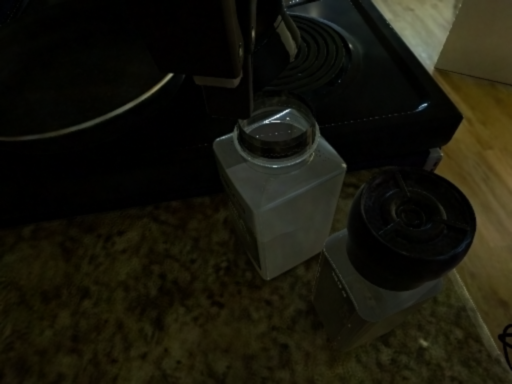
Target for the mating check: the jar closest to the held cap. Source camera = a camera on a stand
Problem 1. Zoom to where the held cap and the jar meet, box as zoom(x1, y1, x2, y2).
zoom(150, 0, 360, 210)
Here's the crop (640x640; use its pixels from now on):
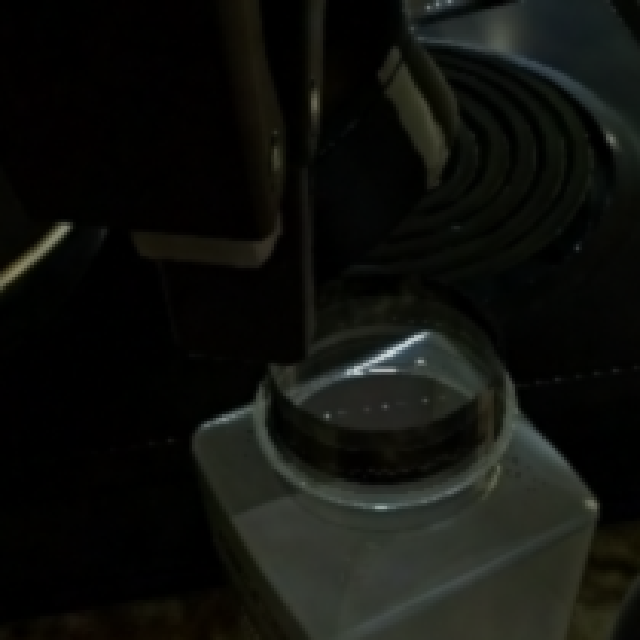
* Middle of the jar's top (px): [382, 347]
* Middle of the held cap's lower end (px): [312, 195]
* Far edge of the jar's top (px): [376, 269]
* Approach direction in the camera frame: [0.07, 0.57, 0.82]
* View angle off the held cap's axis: 65 degrees
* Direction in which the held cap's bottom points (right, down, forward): [0.52, 0.52, 0.67]
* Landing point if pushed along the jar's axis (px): [326, 356]
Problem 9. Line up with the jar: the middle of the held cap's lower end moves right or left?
Right
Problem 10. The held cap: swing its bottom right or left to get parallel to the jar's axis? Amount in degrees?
Left, 27 degrees
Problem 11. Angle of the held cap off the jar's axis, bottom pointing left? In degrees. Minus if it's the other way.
-27
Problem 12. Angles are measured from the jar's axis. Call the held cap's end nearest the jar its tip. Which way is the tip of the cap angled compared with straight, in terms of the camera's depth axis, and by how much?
Toward the camera, 3°
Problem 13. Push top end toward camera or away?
toward
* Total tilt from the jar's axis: 27 degrees
